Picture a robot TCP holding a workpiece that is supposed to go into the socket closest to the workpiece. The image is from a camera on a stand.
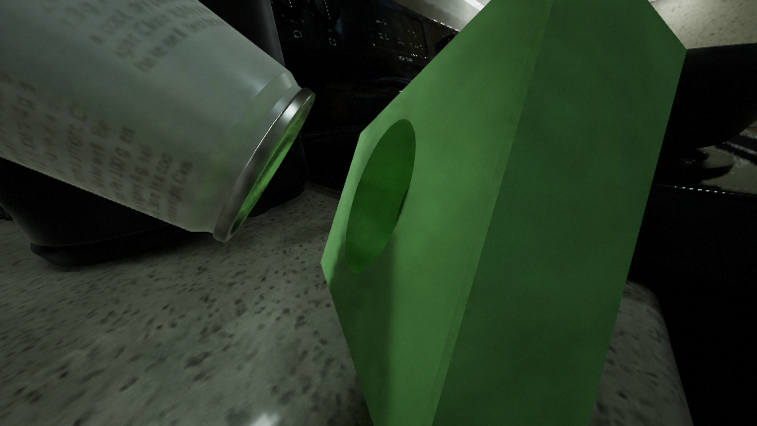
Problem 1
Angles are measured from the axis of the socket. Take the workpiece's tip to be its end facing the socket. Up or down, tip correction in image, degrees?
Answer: Up 13°
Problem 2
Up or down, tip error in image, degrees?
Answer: Down 13°
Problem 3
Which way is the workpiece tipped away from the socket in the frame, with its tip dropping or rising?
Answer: dropping
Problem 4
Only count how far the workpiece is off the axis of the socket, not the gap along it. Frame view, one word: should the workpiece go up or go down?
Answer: up
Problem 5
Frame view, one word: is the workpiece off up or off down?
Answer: down
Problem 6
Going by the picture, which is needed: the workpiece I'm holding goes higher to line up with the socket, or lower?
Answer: higher
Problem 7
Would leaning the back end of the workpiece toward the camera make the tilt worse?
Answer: Yes
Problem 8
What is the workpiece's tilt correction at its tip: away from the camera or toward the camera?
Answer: The tip needs 3° toward the camera.
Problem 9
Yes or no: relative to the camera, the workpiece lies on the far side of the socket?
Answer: Yes
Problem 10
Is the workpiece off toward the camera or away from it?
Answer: away
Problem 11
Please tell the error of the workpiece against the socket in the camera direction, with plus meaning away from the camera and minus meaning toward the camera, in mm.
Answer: +2.8 mm
